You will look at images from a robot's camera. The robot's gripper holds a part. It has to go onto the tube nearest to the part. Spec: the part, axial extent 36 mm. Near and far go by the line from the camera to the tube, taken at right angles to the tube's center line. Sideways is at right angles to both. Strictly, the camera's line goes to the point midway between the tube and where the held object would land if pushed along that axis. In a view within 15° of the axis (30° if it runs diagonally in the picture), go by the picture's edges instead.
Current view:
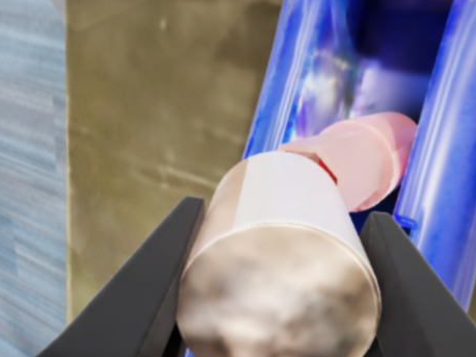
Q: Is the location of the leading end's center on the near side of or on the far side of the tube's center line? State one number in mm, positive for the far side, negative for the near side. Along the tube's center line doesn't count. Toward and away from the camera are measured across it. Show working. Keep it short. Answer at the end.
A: Leading end at [276, 215], tube at [298, 191]
Gap along the axis ≈ 8.2 mm
Pushed straight on, it lands at [294, 206]
Its miss has a component of 10.6 px to the far side
Scale that way ≈ 4.2 px/mm
Offset = 10.6 / 4.2 = 2.5 mm
=> 2.5
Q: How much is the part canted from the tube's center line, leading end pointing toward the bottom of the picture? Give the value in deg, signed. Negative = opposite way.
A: -18
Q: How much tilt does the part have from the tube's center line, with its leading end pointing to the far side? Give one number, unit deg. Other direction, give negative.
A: 21
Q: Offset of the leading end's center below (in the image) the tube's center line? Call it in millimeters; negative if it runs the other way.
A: 2.3
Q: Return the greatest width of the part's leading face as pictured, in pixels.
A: 130
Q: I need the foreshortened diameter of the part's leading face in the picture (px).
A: 122
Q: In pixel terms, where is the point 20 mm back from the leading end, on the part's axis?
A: [277, 261]
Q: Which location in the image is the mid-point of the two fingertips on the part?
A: [280, 230]
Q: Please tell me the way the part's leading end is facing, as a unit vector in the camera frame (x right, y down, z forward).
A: [0.03, -0.42, 0.90]
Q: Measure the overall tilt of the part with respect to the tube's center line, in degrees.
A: 28
